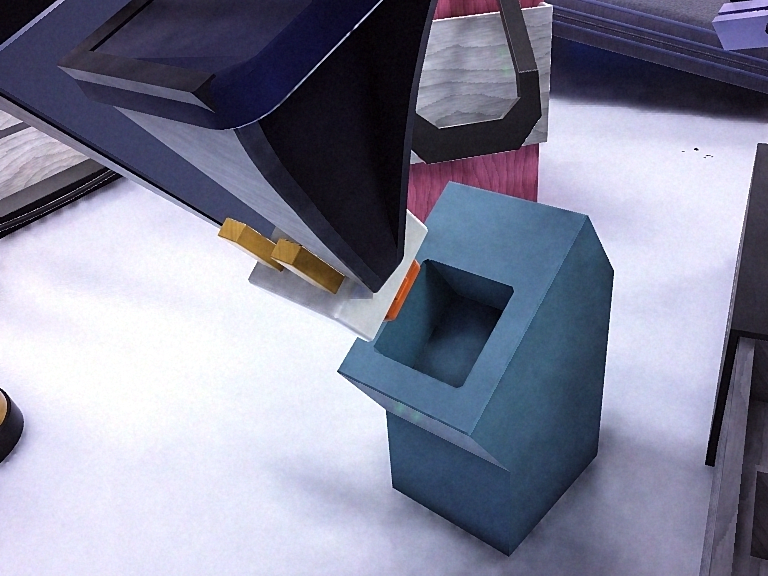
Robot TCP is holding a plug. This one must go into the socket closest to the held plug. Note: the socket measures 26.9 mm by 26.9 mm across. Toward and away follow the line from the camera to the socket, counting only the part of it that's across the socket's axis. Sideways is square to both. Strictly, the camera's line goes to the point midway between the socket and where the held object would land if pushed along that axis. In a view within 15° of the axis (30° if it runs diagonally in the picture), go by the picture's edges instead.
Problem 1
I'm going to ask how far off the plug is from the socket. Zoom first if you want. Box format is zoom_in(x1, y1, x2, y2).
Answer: zoom_in(230, 190, 560, 520)
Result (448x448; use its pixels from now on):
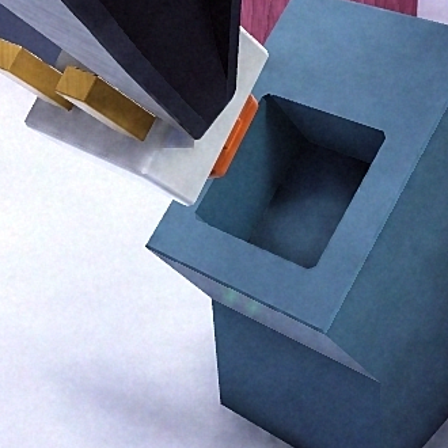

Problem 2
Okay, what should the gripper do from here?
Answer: Tilt the plug's back end 6 degrees right and 3 degrees away from the camera, pivoting on its leading end. Move the plug 5.4 mm right and 4.1 mm toward the camera. Then guide it straight in.

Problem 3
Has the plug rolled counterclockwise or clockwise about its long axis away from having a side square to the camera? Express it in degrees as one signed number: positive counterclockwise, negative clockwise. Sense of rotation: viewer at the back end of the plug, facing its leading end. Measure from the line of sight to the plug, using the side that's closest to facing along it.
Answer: 12
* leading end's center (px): [191, 121]
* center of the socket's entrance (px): [287, 176]
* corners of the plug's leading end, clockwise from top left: [165, 60], [266, 96], [220, 188], [121, 146]
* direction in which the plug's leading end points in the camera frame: [0.49, 0.36, 0.79]
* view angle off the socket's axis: 36 degrees
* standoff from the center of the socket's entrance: 22.9 mm
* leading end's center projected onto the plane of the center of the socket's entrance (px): [251, 183]
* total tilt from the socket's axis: 7 degrees
